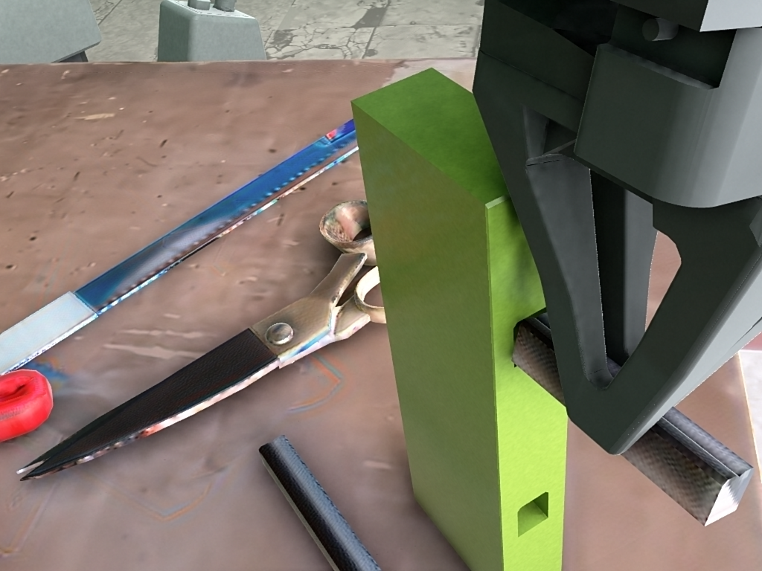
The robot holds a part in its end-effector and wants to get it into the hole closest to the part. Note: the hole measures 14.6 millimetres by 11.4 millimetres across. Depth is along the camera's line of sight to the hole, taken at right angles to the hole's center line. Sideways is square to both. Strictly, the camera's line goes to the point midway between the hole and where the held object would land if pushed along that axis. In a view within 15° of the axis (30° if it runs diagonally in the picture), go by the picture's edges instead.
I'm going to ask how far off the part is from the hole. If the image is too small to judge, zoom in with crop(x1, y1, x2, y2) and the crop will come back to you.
crop(460, 260, 590, 390)
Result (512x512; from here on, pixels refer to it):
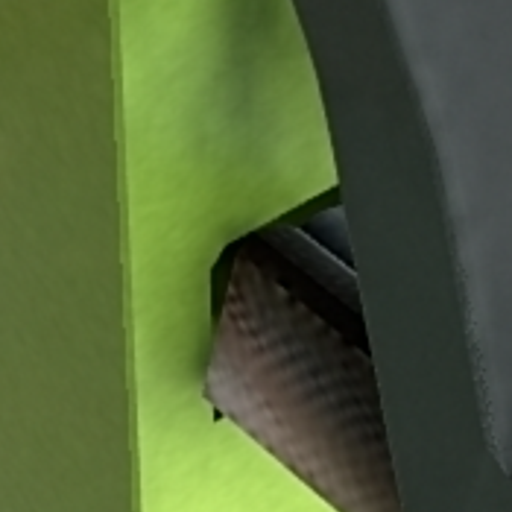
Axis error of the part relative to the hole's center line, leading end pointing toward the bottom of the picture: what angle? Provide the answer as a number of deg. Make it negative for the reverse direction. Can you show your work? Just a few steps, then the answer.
Leading end at (280, 298)
10 mm back along its center line: (394, 393)
If it were straight, that would be at (391, 397)
The difference has a component of 4.4 px toward the top of the picture
At about 17.56 px/mm, that's 4.4 / 17.56 = 0.3 mm
Its rear end leans asin(0.3 / 10) = 2° that way, so its leading end points toward the bottom of the picture
Final answer: 2
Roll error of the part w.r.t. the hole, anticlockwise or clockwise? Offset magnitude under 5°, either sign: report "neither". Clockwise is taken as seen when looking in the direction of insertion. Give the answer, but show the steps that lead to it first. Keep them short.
Across its leading end, its midline runs from (260, 376) to (301, 216)
Matched to the hole, that would run from (282, 367) to (279, 226)
So it's rolled about 16° clockwise
Final answer: Clockwise
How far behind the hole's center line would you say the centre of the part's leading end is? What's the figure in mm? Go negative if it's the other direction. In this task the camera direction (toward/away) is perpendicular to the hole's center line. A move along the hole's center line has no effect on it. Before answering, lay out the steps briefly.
Leading end at (280, 298), hole at (287, 298)
Gap along the axis ≈ 1.2 mm
Pushed straight in, it lands at (268, 286)
Its miss has a component of 21.8 px toward the viewer
Scale that way ≈ 9.29 px/mm
Offset = 21.8 / 9.29 = 2.3 mm
Final answer: -2.3
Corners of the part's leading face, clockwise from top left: (241, 234), (360, 199), (318, 358), (201, 395)
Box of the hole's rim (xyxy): [209, 169, 363, 423]
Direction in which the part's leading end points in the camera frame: [-0.53, -0.50, 0.68]
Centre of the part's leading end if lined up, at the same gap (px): (300, 309)
